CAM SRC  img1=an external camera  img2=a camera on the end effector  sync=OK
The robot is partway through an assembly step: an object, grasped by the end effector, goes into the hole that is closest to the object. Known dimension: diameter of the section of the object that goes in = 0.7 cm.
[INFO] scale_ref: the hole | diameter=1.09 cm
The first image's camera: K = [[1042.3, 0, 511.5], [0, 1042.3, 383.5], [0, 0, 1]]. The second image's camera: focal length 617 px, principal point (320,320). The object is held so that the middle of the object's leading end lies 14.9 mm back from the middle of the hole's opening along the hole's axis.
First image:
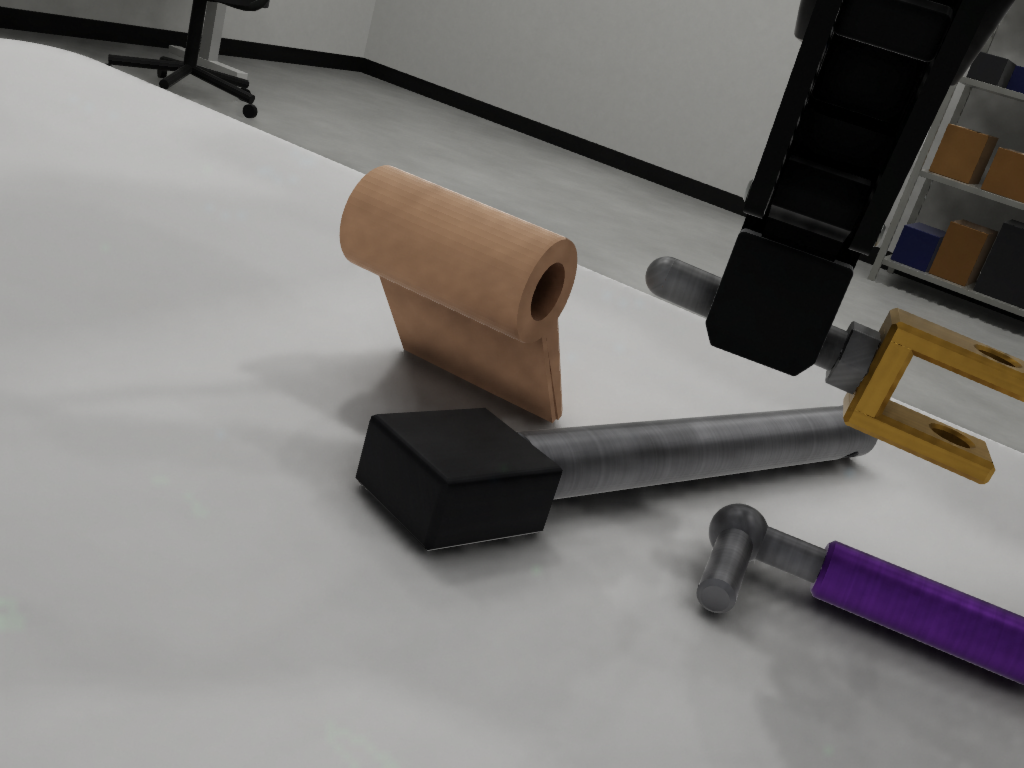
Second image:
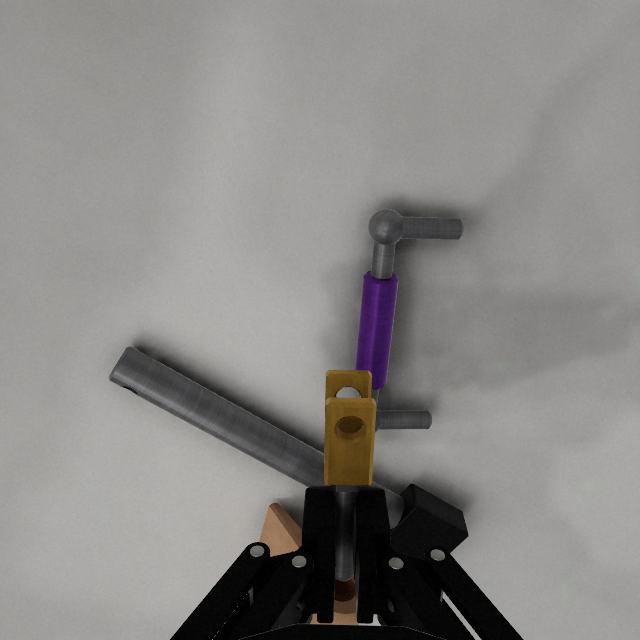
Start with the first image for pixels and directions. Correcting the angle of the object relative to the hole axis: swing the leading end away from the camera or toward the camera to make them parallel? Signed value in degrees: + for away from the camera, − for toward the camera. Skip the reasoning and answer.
14
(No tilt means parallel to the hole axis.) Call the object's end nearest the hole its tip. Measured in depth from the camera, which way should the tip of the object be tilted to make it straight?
Away from the camera
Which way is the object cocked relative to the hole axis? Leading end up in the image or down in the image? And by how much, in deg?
Up, 1°
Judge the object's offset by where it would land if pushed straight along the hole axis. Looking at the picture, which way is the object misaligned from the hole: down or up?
Up
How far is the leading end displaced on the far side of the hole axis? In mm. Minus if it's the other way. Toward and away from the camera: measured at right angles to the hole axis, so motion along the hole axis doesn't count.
0.5
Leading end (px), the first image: (647,269)
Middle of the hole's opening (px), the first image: (548,291)
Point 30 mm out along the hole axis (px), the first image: (702,359)
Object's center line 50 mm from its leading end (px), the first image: (933,392)
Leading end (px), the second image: (342,577)
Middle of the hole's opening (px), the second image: (339,586)
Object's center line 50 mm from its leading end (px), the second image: (348,428)
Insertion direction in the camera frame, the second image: [-0.24, 0.87, 0.44]
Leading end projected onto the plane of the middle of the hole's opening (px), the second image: (329,611)
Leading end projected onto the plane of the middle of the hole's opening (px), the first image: (572,238)
